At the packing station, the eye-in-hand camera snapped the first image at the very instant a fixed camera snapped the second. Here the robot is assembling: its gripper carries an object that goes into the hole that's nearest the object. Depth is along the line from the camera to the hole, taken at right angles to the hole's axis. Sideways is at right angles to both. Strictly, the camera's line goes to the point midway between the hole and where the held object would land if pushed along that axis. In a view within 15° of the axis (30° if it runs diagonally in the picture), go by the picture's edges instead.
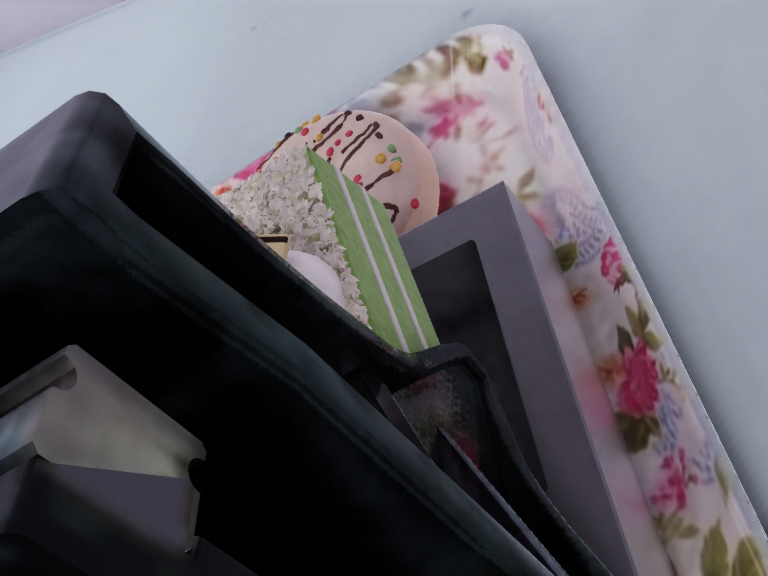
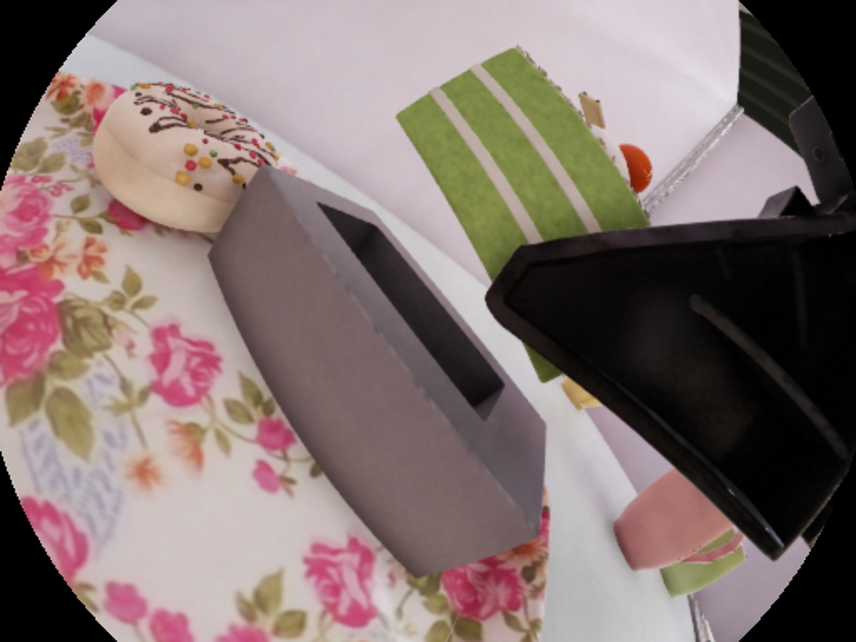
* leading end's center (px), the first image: (376, 357)
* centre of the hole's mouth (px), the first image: (445, 378)
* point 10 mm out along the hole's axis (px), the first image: (423, 360)
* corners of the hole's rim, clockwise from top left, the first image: (366, 292), (474, 237), (548, 490), (411, 543)
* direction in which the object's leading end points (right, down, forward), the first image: [0.46, 0.27, 0.84]
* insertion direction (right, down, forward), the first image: [0.53, 0.46, 0.72]
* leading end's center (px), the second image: (477, 242)
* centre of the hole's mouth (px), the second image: (416, 297)
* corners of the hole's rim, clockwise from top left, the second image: (314, 200), (376, 225), (505, 384), (485, 424)
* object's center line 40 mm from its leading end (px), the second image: (625, 165)
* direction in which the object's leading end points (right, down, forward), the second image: [-0.83, 0.44, 0.34]
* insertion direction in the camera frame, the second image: [-0.71, 0.63, 0.32]
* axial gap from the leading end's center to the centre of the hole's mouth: 21.1 mm
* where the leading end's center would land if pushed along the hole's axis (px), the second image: (411, 303)
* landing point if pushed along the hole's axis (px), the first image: (426, 394)

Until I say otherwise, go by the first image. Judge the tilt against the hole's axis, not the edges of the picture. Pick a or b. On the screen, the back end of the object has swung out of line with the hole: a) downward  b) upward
a

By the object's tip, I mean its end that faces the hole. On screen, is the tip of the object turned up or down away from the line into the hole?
up

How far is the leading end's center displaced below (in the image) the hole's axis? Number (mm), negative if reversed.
5.5

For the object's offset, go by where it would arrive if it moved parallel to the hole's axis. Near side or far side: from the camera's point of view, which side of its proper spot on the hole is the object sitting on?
Far side

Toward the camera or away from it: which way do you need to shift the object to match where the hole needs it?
Toward

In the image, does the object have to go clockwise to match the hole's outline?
Yes.

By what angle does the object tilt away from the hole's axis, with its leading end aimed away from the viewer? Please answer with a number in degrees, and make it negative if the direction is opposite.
11.7

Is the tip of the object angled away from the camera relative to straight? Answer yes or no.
yes

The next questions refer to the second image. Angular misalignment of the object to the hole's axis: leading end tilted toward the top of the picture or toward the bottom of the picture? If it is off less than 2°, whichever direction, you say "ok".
up

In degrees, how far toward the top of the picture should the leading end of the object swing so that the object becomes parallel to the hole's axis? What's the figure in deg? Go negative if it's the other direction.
-13.1
